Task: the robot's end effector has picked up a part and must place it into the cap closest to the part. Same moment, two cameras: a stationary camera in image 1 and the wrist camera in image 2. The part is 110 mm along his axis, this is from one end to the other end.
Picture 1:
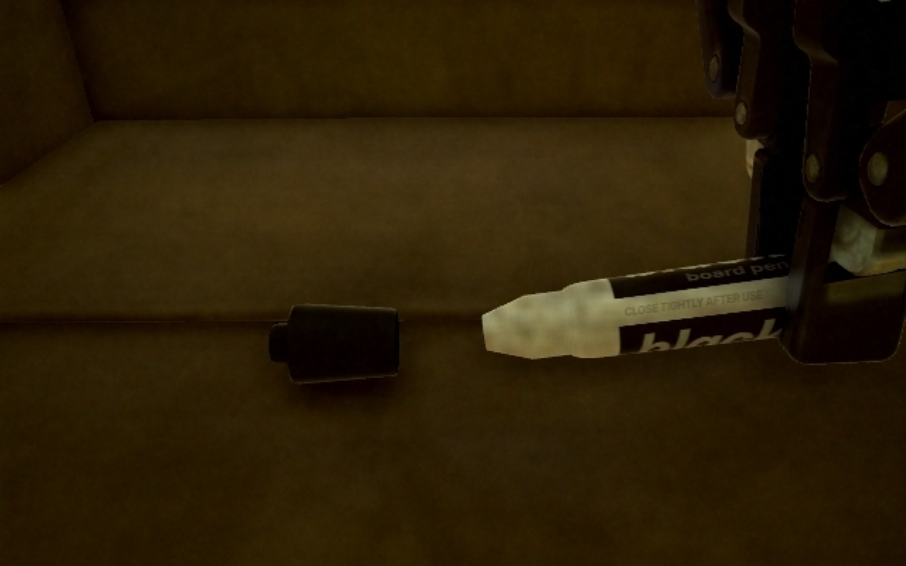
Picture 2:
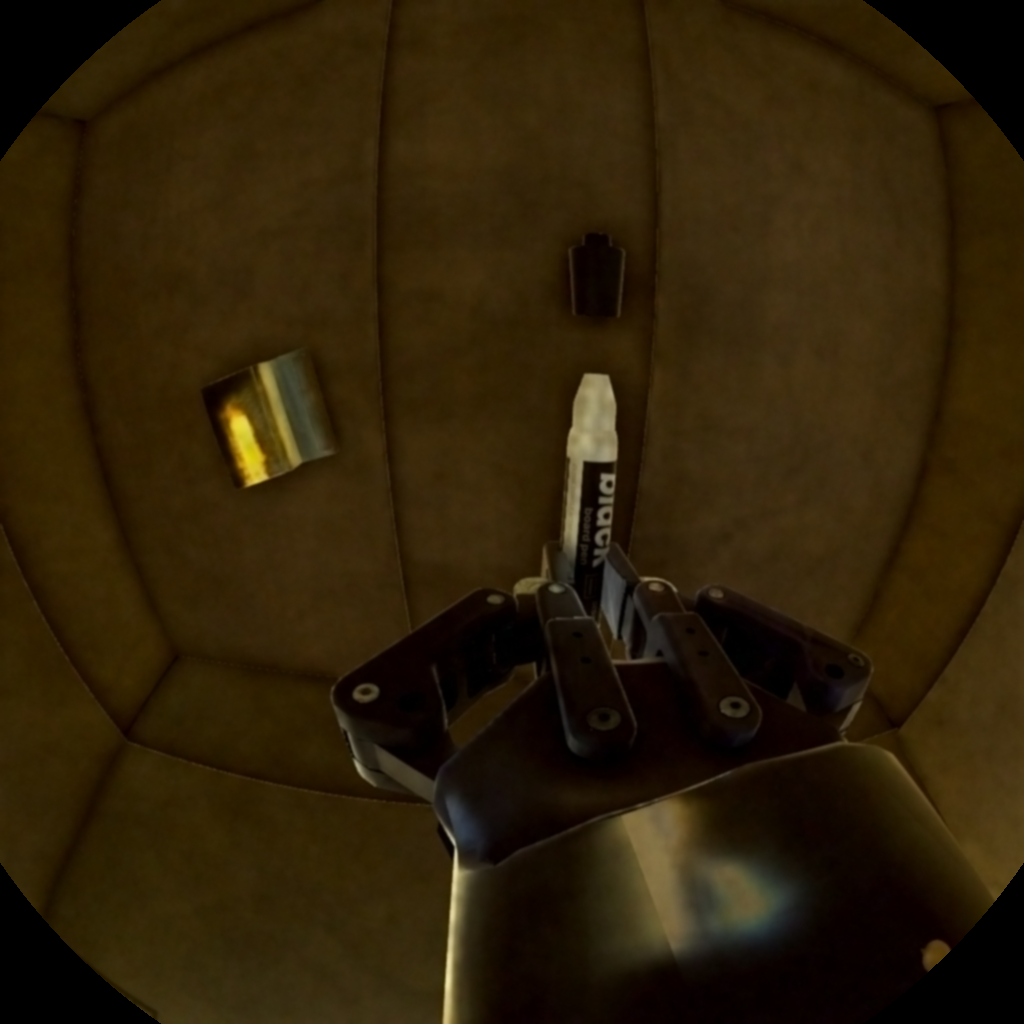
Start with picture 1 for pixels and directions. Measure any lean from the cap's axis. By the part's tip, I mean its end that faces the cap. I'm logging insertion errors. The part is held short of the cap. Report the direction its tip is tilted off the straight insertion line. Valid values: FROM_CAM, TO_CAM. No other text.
FROM_CAM
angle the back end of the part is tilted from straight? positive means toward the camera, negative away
+7°
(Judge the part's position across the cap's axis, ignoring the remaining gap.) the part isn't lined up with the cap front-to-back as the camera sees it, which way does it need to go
back, away from the camera
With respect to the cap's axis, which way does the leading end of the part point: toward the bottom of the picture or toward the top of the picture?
Down
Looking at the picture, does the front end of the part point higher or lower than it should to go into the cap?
lower
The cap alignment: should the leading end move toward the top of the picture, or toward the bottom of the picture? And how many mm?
1.8 mm down
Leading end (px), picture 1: (484, 332)
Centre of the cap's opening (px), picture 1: (395, 342)
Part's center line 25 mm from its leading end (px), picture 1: (595, 318)
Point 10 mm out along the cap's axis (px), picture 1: (439, 341)
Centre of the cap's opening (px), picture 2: (596, 315)
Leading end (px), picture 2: (596, 374)
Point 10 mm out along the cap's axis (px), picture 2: (595, 344)
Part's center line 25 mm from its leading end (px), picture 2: (592, 447)
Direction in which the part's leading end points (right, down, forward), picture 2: [0.03, -0.96, -0.29]
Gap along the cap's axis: 20.2 mm
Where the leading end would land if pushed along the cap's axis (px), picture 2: (598, 315)
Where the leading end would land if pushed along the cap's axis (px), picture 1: (395, 334)
